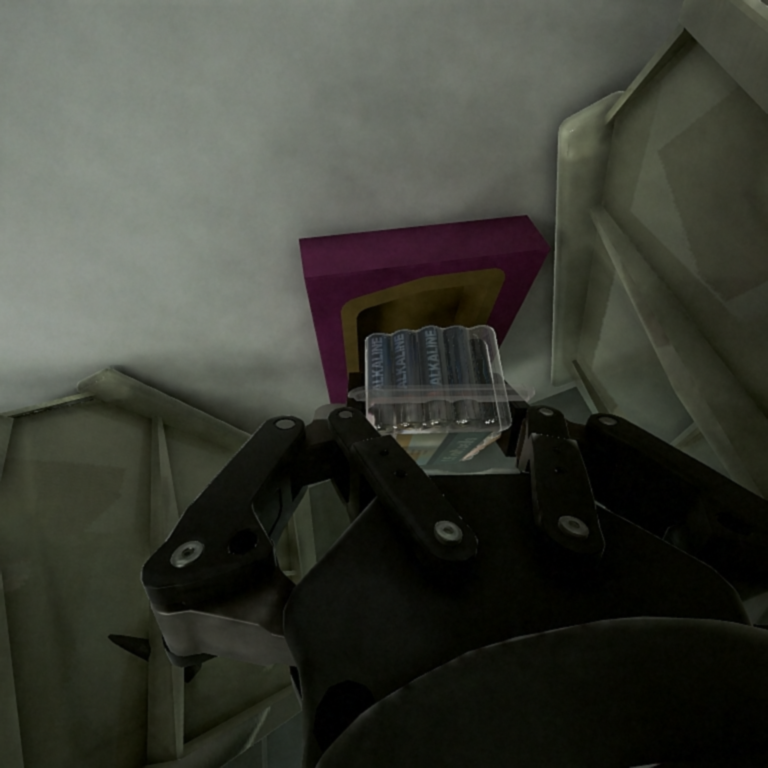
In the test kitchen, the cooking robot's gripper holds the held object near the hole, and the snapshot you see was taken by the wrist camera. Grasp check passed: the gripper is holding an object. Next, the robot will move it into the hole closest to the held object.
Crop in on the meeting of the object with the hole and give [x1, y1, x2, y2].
[320, 210, 590, 480]
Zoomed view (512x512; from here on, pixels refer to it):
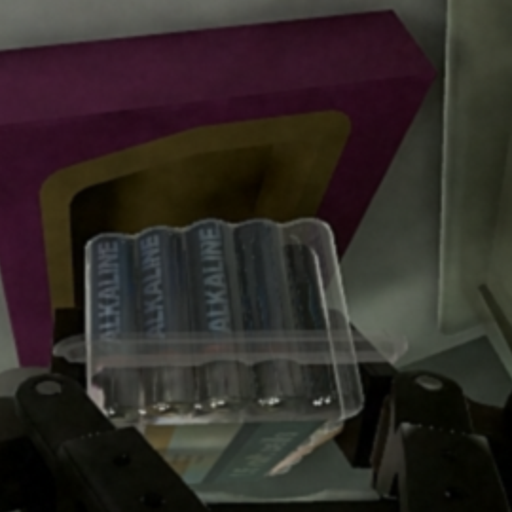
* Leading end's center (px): (192, 287)
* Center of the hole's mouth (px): (181, 251)
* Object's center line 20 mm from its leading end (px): (198, 358)
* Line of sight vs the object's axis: 63°
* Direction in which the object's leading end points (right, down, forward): [-0.03, -0.91, 0.41]
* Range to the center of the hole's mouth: 17.9 cm
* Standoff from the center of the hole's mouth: 12.4 mm
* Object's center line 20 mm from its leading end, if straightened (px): (214, 352)

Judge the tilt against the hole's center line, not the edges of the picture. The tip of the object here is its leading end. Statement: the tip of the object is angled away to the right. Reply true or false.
true

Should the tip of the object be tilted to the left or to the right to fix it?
The tip should be tilted to the left.

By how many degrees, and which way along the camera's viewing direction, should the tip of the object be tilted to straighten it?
4° away from the camera

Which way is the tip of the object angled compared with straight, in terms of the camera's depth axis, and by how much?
Toward the camera, 4°

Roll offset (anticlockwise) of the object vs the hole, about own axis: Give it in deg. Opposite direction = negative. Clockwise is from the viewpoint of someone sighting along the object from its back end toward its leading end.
1

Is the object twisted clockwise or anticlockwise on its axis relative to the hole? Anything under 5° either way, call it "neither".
neither

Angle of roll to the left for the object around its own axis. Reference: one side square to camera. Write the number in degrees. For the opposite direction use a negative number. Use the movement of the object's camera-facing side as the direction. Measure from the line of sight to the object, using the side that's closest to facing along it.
-9
